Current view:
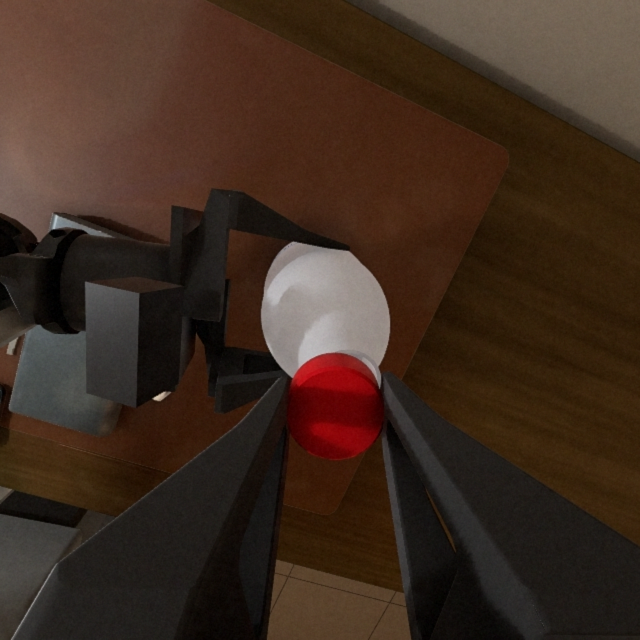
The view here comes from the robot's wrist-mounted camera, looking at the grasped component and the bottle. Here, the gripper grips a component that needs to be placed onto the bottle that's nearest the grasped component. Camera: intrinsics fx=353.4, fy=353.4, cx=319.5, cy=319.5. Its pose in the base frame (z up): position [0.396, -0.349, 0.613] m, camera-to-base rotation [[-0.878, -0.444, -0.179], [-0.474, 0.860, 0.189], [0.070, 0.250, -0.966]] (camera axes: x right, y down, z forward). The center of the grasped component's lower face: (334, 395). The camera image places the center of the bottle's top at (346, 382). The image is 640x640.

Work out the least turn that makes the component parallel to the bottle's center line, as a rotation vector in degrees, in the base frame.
[-1, -6, 0]
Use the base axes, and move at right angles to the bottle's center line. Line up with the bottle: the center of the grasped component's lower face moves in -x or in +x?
-x
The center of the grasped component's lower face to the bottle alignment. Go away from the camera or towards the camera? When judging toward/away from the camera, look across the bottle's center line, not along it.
towards
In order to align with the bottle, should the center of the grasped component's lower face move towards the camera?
yes
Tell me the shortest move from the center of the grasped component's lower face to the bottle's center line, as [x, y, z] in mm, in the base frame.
[-2.2, -5.4, 0.0]
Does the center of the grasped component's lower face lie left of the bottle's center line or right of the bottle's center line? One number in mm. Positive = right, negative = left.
-5.3
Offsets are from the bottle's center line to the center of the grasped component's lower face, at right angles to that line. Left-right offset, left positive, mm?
5.3 mm
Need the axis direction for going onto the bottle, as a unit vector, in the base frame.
[0.00, 0.00, -1.00]
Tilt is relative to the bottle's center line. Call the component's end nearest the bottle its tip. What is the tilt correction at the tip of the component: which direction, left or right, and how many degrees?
Left, 3°
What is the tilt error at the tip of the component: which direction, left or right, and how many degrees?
Right, 3°
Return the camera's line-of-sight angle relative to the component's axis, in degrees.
23
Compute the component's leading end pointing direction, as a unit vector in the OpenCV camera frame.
[0.01, -0.18, 0.98]
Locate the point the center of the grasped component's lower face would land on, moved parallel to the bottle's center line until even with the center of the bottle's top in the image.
(333, 392)
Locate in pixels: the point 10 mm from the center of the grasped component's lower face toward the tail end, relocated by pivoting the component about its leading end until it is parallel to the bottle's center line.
(337, 410)
